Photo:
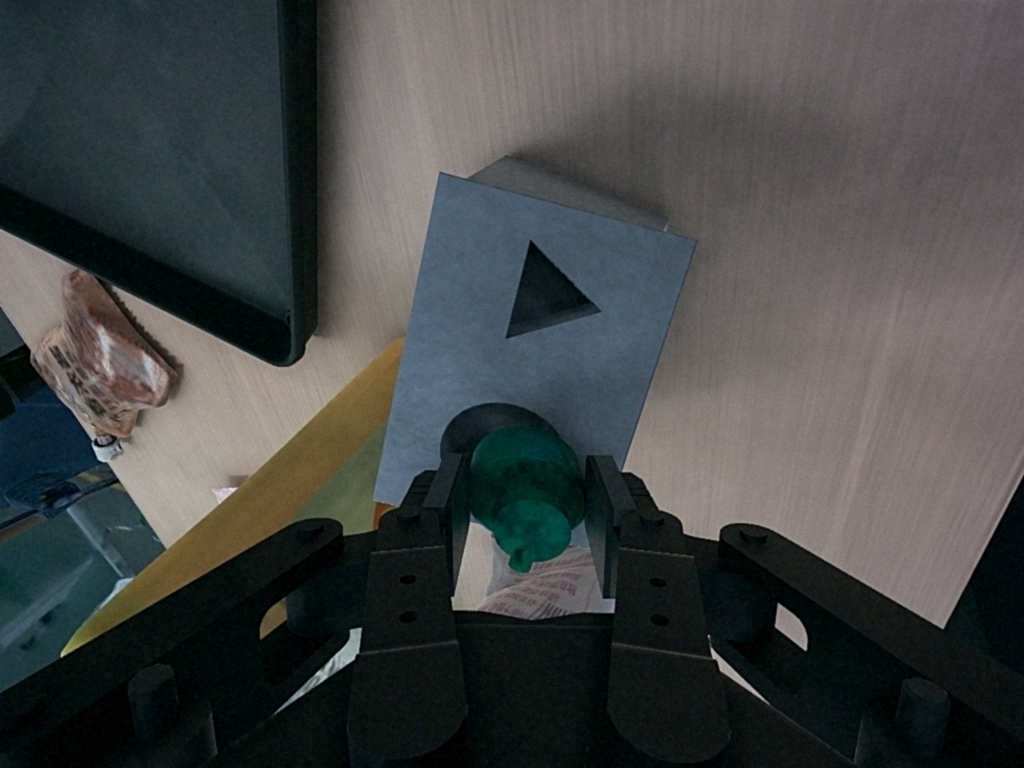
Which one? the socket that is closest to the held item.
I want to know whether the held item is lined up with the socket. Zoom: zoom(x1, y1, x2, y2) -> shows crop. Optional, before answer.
zoom(410, 310, 710, 610)
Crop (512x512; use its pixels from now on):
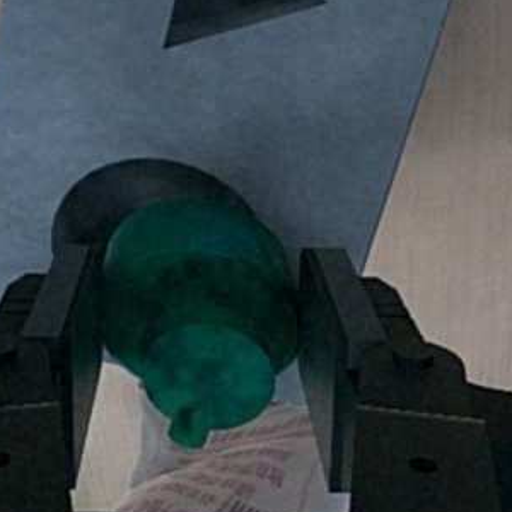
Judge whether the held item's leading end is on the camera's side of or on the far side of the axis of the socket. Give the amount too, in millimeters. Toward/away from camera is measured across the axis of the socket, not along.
5 mm to the far side
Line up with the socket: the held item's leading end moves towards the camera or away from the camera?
Towards
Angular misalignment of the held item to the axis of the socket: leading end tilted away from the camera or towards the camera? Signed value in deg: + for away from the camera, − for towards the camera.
-1
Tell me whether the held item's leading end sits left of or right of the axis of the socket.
Right
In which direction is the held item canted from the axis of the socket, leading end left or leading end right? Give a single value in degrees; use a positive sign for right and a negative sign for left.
0
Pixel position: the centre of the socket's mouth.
(160, 248)
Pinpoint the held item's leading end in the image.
(199, 273)
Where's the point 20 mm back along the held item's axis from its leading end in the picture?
(203, 325)
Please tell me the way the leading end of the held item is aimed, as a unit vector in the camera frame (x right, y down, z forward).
[-0.01, -0.28, 0.96]
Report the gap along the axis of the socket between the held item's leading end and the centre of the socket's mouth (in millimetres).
0
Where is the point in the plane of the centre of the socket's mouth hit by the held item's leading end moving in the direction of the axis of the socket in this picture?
(199, 272)
